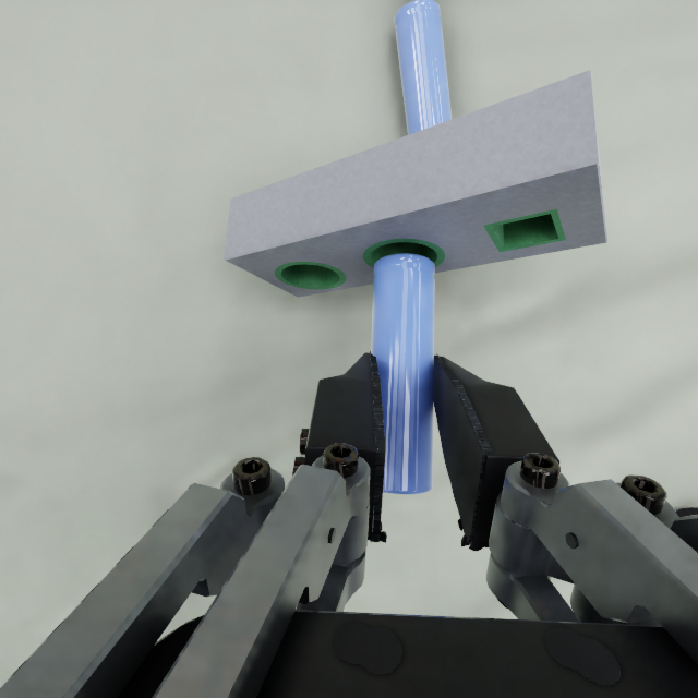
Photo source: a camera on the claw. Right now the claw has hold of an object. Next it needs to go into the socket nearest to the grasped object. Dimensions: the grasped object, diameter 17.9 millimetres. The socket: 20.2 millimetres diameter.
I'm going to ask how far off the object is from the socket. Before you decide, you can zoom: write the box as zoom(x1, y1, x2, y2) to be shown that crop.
zoom(180, 210, 530, 560)
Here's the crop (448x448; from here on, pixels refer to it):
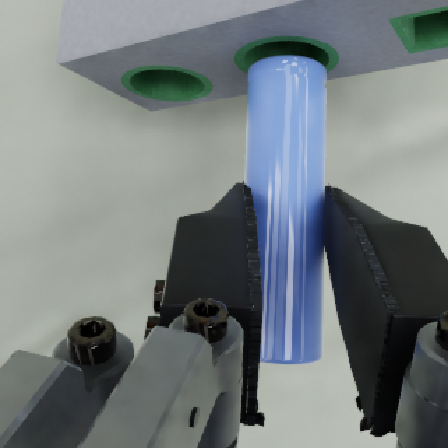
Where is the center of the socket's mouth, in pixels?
[286, 60]
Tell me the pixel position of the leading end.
[286, 67]
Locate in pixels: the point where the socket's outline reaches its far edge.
[285, 77]
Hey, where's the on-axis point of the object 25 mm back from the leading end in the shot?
[284, 173]
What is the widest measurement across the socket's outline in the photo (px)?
85
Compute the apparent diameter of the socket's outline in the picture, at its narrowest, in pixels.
37
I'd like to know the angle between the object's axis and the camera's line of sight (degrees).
70
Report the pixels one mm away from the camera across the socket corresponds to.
1.8
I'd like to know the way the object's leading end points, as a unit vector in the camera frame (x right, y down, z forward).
[0.04, -0.99, 0.16]
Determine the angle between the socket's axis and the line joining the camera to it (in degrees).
65
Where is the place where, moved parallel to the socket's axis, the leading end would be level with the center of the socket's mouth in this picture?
[287, 56]
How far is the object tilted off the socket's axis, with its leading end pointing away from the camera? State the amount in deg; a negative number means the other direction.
-4
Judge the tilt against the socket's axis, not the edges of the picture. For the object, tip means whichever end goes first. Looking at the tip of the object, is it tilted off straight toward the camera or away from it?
Toward
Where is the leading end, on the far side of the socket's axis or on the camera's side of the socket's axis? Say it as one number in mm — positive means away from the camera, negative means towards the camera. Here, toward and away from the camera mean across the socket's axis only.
-2.4
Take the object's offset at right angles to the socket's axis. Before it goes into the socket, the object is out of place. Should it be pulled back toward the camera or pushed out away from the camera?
Pushed out
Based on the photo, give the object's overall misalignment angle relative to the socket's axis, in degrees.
4
